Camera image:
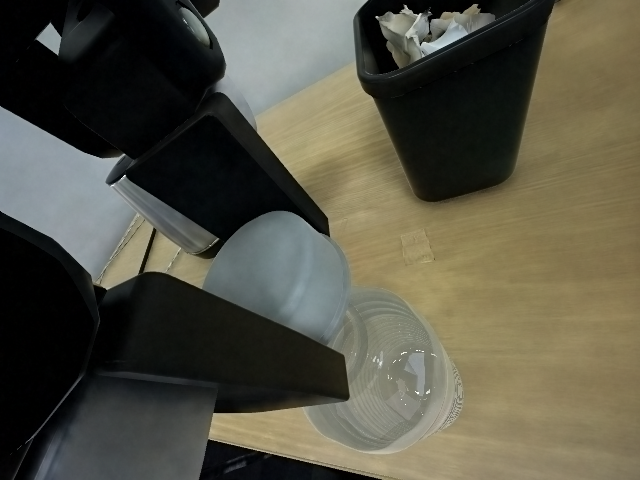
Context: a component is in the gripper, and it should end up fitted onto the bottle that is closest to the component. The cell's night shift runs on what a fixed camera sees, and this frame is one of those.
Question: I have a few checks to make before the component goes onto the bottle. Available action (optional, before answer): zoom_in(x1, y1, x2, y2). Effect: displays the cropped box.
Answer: zoom_in(190, 160, 480, 450)
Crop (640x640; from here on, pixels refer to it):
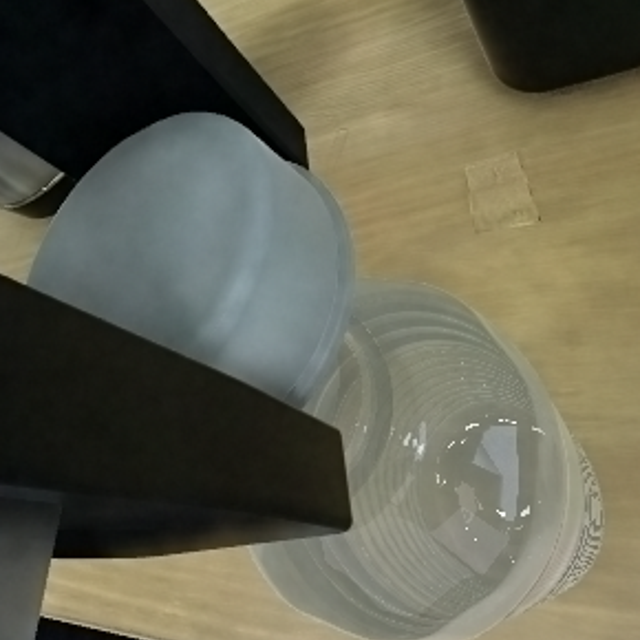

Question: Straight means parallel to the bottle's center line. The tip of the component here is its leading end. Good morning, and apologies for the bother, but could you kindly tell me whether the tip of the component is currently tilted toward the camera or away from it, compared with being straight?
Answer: Toward

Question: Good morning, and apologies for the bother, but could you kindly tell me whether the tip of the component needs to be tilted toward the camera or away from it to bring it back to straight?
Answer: Away

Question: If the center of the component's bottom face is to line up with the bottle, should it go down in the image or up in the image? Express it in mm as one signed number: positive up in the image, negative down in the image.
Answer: -7

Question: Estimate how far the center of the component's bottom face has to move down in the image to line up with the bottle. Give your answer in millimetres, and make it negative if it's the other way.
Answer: 7

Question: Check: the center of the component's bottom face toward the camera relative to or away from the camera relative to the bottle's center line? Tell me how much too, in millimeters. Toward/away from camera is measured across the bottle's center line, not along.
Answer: Toward, 9 mm
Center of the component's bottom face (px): (219, 295)
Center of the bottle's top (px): (279, 394)
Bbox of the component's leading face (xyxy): [108, 163, 357, 466]
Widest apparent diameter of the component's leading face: 321 px
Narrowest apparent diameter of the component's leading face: 224 px
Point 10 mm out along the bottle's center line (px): (241, 378)
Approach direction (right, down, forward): [0.48, 0.50, 0.72]
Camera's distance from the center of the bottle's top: 8.4 cm
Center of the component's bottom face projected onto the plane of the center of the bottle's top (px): (347, 372)
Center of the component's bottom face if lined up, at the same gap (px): (131, 331)
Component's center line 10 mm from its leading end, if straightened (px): (151, 253)
